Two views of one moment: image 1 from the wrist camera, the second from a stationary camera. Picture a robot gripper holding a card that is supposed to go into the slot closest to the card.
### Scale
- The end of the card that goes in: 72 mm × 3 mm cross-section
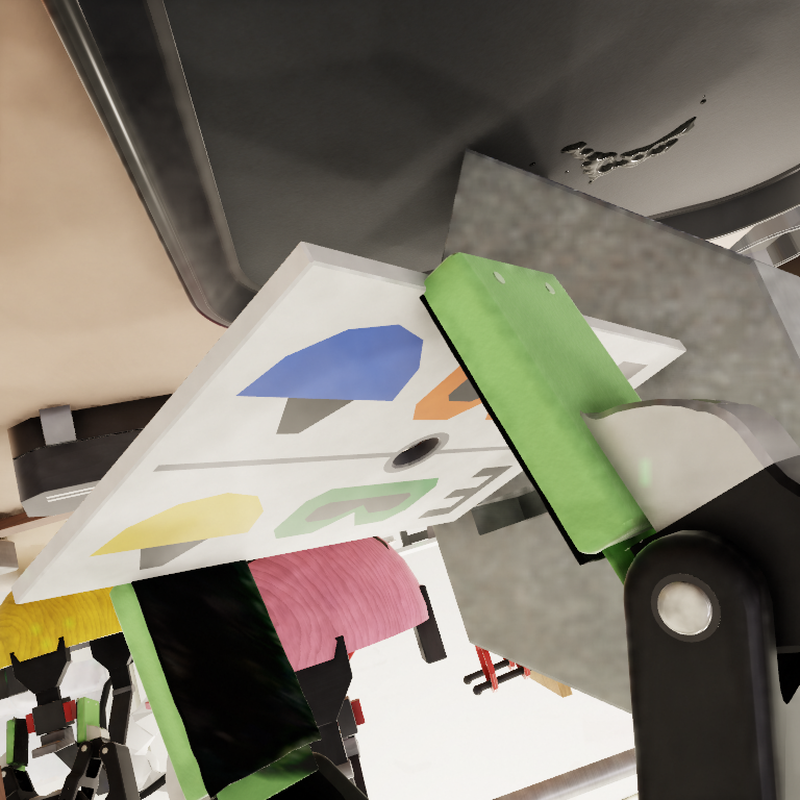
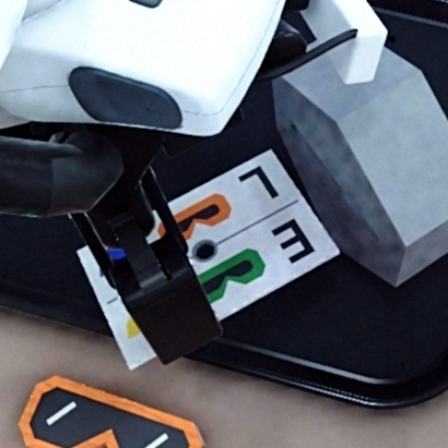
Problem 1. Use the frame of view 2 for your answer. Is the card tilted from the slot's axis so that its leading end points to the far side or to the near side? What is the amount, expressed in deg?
3° to the near side
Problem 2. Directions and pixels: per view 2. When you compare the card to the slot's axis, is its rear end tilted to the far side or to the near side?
Far side
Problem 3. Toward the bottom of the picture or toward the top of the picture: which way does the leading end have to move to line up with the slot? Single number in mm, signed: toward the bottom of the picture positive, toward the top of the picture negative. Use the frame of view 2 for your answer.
-0.1
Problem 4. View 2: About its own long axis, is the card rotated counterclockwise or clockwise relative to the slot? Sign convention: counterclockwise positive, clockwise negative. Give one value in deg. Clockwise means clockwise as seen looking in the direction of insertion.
13
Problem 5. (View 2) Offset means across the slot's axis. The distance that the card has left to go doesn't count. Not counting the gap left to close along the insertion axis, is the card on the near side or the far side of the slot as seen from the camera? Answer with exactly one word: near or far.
far
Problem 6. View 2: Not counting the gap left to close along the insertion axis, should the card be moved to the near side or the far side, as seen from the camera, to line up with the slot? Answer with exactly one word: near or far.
near
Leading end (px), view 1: (555, 439)
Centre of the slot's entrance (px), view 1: (589, 479)
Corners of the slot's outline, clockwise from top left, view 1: (470, 507), (732, 407), (747, 442), (479, 535)
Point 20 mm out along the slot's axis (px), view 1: (548, 489)
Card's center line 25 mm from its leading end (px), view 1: (500, 442)
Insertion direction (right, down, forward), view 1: [0.67, -0.03, 0.74]
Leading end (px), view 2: (303, 199)
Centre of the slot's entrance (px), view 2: (333, 180)
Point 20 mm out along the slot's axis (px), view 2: (299, 201)
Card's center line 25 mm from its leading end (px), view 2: (259, 223)
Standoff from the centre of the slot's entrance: 15.3 mm
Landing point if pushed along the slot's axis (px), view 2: (329, 183)
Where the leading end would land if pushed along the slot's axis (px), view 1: (586, 435)
